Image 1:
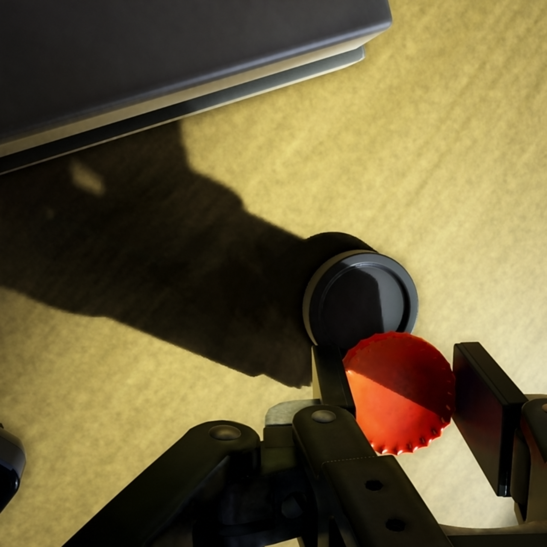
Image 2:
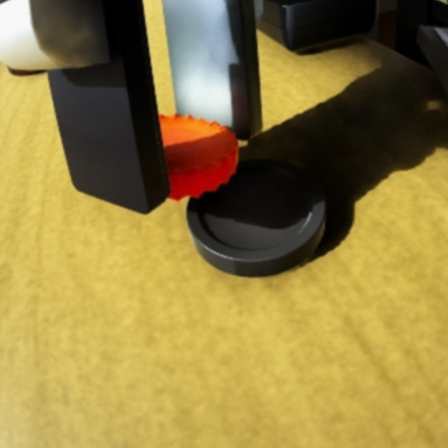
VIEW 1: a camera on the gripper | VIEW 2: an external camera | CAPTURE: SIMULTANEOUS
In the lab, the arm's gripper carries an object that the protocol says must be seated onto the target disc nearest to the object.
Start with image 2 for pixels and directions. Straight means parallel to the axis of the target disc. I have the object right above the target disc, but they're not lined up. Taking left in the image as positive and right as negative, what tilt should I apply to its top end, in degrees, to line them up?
10°
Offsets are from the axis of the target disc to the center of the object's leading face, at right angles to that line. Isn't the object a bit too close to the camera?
No
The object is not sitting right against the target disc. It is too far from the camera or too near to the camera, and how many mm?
Too far from the camera, by 10 mm.
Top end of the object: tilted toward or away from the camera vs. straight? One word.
away
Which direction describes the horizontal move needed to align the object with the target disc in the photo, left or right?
Right
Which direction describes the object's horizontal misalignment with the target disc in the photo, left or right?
Left
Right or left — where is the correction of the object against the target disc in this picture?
Right
